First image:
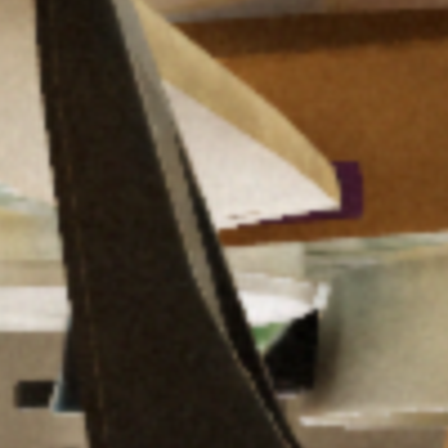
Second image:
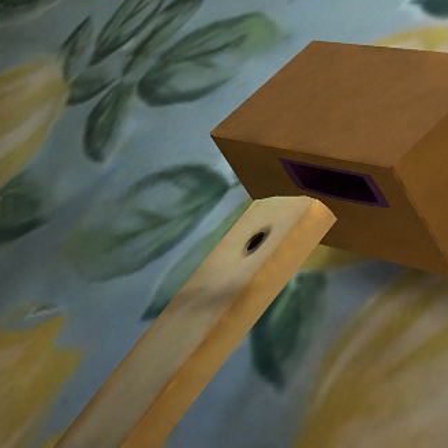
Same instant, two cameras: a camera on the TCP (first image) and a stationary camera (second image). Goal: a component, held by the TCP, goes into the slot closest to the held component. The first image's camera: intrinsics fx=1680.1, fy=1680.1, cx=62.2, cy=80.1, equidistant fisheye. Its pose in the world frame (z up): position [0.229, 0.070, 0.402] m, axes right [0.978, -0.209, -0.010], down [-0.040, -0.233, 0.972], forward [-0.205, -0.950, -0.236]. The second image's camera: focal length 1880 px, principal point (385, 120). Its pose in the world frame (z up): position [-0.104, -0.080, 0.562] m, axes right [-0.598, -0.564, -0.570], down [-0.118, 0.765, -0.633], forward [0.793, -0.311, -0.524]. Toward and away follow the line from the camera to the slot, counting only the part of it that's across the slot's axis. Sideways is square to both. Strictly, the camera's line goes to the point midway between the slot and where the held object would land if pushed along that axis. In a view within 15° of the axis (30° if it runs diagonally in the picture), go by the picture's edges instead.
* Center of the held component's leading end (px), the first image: (256, 202)
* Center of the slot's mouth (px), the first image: (250, 195)
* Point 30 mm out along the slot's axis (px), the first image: (229, 201)
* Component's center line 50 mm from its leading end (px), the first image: (188, 170)
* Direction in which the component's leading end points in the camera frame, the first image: [0.27, 0.15, 0.95]
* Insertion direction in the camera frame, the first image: [0.21, 0.04, 0.98]
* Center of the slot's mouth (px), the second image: (333, 183)
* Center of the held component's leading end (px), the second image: (300, 204)
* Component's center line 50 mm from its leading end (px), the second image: (146, 395)
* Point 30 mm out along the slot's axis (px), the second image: (230, 280)
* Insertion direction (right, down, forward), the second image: [0.67, -0.63, 0.41]
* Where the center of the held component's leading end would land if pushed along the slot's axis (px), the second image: (326, 179)
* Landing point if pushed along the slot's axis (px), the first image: (261, 200)
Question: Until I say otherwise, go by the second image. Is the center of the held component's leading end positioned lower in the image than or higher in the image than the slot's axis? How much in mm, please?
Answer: Higher, 1.6 mm
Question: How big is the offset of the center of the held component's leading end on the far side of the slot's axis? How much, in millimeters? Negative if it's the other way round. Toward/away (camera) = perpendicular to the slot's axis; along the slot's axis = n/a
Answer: 1.0
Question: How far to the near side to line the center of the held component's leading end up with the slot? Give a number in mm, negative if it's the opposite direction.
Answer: 1.0
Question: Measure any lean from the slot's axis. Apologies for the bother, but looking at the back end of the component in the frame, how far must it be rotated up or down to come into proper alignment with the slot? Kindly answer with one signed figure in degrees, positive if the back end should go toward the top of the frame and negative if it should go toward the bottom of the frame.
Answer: +7°
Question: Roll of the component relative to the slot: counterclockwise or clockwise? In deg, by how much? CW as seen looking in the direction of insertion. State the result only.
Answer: Counterclockwise, 7°
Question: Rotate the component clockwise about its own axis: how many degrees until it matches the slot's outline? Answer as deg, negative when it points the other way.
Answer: 7
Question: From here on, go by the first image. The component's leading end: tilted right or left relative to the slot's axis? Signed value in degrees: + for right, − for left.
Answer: 4
